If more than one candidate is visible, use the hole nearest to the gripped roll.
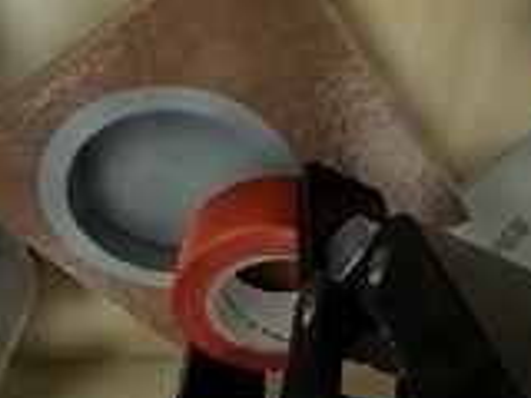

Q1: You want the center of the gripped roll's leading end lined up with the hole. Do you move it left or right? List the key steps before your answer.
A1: Leading end at (282, 251), hole at (176, 199)
Gap along the axis ≈ 4.8 mm
Pushed straight in, it lands at (281, 239)
Its miss has a component of 106.1 px right
Scale that way ≈ 3.71 px/mm
Offset = 106.1 / 3.71 = 28.6 mm
Answer: left
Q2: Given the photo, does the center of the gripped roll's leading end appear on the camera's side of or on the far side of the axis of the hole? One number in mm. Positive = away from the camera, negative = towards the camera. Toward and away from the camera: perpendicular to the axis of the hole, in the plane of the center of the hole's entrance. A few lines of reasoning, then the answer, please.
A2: Leading end at (282, 251), hole at (176, 199)
Gap along the axis ≈ 4.8 mm
Pushed straight in, it lands at (281, 239)
Its miss has a component of 37.9 px away from the camera
Scale that way ≈ 2.77 px/mm
Offset = 37.9 / 2.77 = 13.7 mm
Answer: 13.7
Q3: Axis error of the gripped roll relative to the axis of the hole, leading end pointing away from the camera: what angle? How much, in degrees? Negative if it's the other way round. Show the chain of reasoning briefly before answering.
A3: Leading end at (282, 251)
10 mm back along its center line: (281, 279)
If it were straight, that would be at (284, 279)
The difference has a component of 0.0 px towards the camera
At about 2.7 px/mm, that's 0.0 / 2.7 = 0.0 mm
Its rear end leans asin(0.0 / 10) = 0° that way
Answer: 0
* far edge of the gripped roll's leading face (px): (275, 315)
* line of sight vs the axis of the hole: 40 degrees
